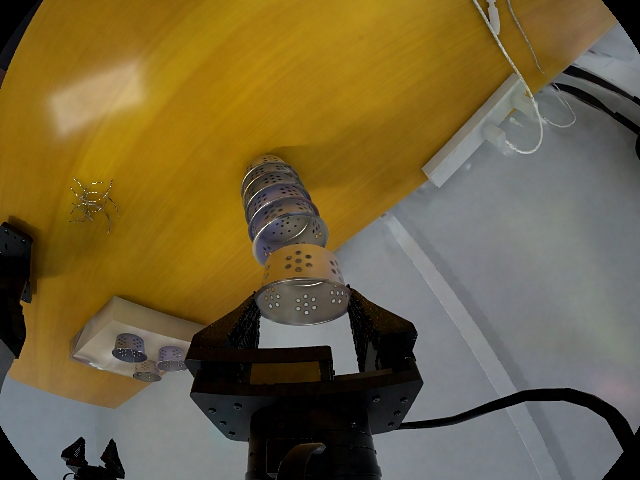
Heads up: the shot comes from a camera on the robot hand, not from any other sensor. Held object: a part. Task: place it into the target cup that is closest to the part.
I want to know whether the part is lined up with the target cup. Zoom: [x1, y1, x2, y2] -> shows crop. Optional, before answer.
[210, 170, 370, 330]
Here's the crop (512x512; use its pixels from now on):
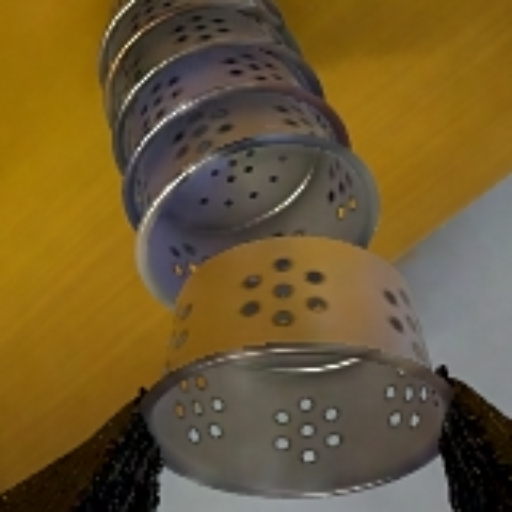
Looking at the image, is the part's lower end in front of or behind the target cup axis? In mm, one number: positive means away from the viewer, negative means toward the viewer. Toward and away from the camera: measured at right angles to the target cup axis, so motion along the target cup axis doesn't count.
-10.3
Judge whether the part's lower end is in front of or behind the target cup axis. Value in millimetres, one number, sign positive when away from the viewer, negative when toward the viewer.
-10.3
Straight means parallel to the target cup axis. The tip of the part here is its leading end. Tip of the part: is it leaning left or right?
Right.
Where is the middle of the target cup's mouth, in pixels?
[262, 238]
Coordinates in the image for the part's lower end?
[294, 309]
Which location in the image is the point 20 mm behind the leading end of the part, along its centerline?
[296, 377]
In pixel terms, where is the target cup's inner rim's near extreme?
[230, 155]
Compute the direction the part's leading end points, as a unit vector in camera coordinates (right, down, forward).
[-0.07, -0.74, 0.67]
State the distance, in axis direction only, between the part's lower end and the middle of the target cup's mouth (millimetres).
36.2
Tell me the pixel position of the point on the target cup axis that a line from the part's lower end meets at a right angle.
[298, 333]
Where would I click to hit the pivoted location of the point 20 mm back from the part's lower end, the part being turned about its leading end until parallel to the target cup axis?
[319, 371]
